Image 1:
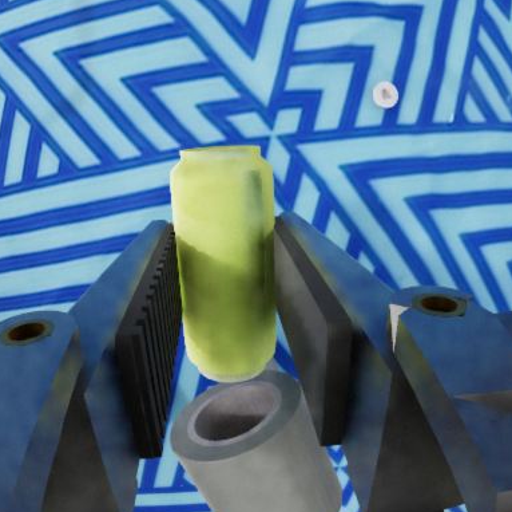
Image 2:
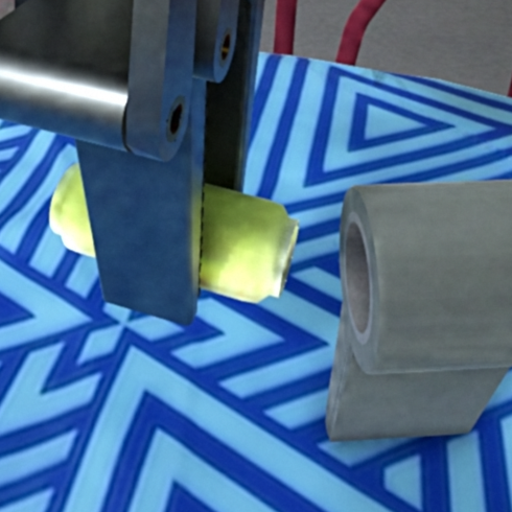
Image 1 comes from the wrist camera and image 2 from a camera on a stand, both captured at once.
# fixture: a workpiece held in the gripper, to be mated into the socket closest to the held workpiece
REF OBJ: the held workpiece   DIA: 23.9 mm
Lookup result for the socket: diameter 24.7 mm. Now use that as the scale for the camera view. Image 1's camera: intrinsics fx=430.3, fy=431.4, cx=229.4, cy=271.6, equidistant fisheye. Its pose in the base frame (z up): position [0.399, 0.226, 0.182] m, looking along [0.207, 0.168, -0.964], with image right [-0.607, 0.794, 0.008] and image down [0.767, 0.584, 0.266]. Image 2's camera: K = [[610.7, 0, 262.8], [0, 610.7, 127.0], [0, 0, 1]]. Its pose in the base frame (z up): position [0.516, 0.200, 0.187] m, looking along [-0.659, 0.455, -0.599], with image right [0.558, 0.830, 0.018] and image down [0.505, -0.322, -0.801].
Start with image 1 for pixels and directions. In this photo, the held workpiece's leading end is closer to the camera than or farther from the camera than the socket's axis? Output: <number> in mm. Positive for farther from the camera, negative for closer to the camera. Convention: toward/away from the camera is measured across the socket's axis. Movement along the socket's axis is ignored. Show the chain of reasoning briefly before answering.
Image 1: leading end at (232, 363), socket at (233, 411)
Image 2: leading end at (289, 258), socket at (356, 276)
Let g be the gap along the axis, d the offset away from image 1's camera, and s the offset to the right in image 1
s ≈ 5.5 mm
In image 1 it looks 11.7 mm out along the axis: 0.85 g + 0.52 d - 0.01 s = 11.7
In image 2 it looks -4.7 mm across the axis (down is positive): 0.78 d - 0.63 s = -4.7
Solving: g = 14.8 mm, d = -1.6 mm
Final answer: -1.6
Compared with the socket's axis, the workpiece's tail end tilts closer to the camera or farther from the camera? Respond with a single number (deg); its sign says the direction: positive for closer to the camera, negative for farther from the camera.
8
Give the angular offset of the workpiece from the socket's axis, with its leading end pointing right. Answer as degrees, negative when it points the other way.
-18
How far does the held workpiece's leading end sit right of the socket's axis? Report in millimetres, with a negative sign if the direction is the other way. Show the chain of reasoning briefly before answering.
Leading end at (232, 363), socket at (233, 411)
Gap along the axis ≈ 14.8 mm
Pushed straight in, it lands at (252, 405)
Its miss has a component of 19.3 px right
Scale that way ≈ 3.51 px/mm
Offset = 19.3 / 3.51 = 5.5 mm
Final answer: 5.5
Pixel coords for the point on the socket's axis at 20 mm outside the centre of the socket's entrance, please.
(204, 354)
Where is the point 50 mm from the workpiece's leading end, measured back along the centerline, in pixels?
(221, 174)
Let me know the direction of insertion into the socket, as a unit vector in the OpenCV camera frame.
[0.39, 0.89, 0.25]
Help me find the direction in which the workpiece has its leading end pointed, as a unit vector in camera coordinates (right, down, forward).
[0.05, 0.94, 0.33]
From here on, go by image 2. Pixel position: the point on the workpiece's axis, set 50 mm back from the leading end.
(92, 204)
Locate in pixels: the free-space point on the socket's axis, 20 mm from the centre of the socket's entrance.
(268, 280)
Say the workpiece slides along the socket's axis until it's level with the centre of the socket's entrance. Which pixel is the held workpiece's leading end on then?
(352, 255)
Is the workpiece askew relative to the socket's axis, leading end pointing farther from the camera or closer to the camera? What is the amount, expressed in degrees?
Closer, 10 deg
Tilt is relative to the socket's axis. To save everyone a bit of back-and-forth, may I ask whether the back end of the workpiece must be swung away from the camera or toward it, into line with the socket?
Toward
